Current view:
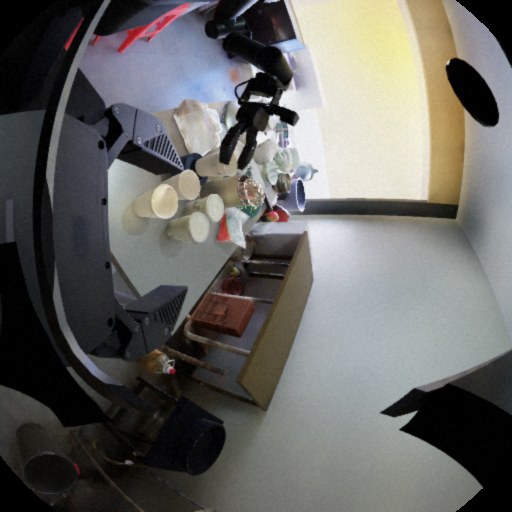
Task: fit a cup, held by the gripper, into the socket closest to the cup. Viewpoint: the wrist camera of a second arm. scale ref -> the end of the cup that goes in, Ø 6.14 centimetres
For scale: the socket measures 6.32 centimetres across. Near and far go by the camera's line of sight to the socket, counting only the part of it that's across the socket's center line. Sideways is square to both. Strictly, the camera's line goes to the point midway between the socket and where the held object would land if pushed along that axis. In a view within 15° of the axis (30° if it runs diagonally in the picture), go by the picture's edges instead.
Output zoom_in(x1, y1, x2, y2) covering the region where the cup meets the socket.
zoom_in(150, 100, 250, 200)
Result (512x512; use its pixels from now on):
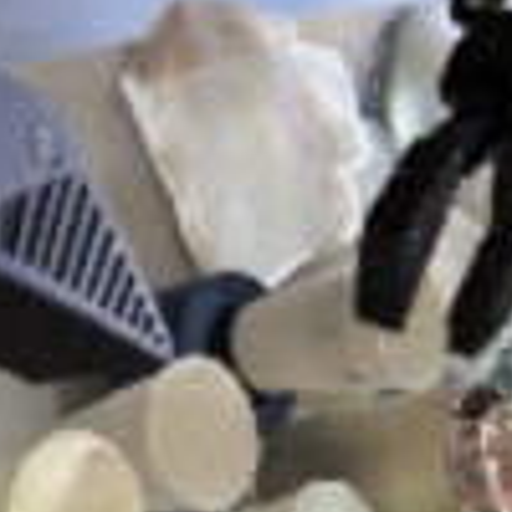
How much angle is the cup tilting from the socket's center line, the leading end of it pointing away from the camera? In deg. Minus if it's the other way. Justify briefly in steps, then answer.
If it were straight, the cup would be seen about 51° from end-on
It's seen about 55° from end-on
Its back end leans 55 - 51 = 4° farther from the camera, so its leading end points closer to the camera
Answer: -4
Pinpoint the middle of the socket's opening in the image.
(243, 355)
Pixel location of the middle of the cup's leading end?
(259, 347)
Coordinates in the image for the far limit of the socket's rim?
(277, 347)
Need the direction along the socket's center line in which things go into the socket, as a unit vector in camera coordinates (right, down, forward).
[-0.89, -0.04, 0.45]
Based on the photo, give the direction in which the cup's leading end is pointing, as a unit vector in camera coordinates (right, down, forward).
[-0.92, -0.03, 0.39]
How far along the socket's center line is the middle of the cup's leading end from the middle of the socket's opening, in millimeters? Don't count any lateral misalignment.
Can't tell exactly at this size: roughly 0 to 52 mm. A closer look would settle it.
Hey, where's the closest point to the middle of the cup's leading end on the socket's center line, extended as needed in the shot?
(254, 353)
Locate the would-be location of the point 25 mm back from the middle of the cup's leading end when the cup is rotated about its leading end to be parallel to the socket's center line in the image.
(293, 339)
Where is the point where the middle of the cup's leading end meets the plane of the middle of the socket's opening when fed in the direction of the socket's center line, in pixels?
(248, 349)
